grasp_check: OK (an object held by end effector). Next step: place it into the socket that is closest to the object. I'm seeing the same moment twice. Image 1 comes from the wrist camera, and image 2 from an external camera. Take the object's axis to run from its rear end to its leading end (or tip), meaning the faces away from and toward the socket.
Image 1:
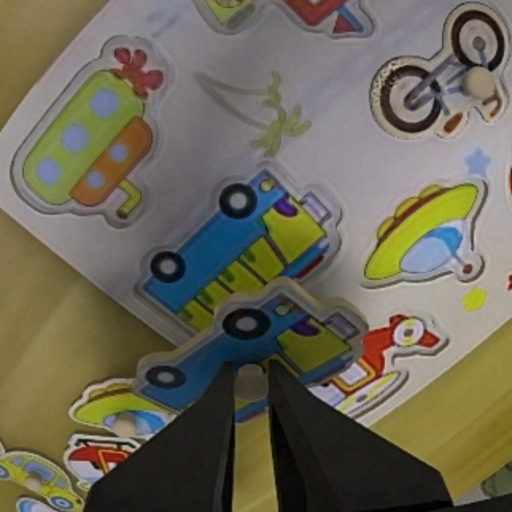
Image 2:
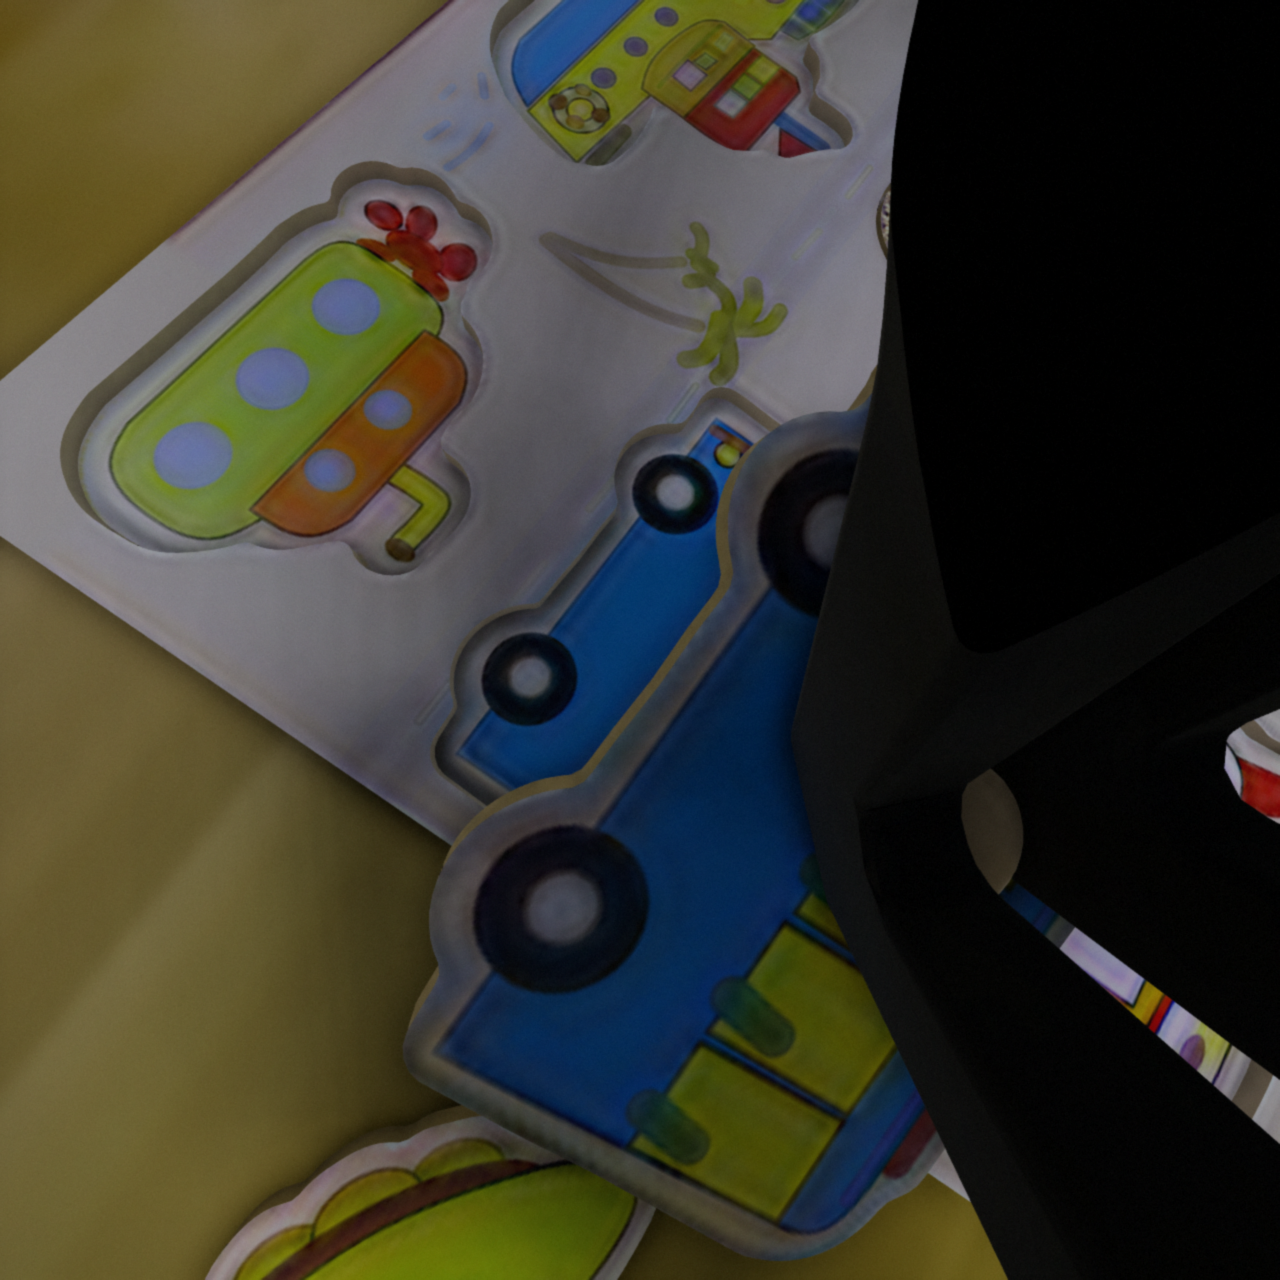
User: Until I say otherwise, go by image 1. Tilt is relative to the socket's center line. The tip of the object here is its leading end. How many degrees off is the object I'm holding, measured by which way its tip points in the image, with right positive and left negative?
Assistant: 2°
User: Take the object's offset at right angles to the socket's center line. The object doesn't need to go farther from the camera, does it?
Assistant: No, it doesn't.
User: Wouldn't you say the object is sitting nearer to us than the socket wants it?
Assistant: No
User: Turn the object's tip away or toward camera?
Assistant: away
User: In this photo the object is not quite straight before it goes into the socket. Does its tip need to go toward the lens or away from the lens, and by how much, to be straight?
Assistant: Away from the lens, 15°
